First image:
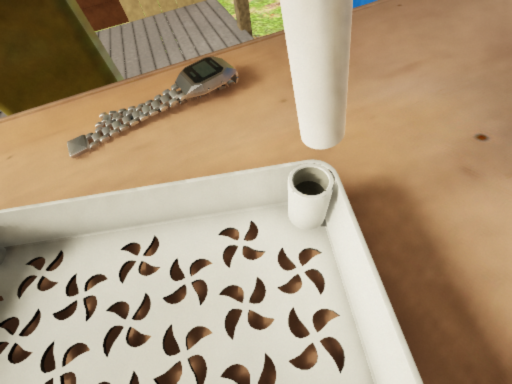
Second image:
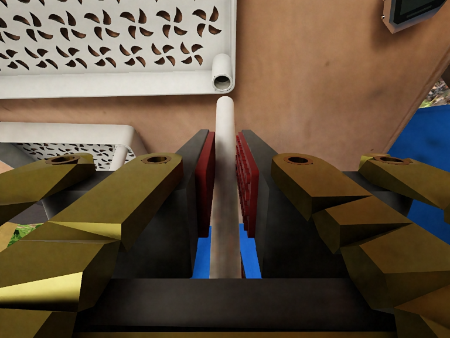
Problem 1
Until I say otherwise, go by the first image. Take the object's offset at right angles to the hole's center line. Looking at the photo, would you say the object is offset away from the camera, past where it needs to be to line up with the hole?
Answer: Yes
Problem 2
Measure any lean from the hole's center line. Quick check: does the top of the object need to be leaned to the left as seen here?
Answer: No.
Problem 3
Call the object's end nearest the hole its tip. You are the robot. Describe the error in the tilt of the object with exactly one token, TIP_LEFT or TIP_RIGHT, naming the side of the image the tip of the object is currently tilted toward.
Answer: TIP_RIGHT
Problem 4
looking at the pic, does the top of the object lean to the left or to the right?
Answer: left
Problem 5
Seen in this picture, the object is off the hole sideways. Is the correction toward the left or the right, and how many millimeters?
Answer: Toward the left, 1.4 mm
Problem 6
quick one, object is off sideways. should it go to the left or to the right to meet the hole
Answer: to the left
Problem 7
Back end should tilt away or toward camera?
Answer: away
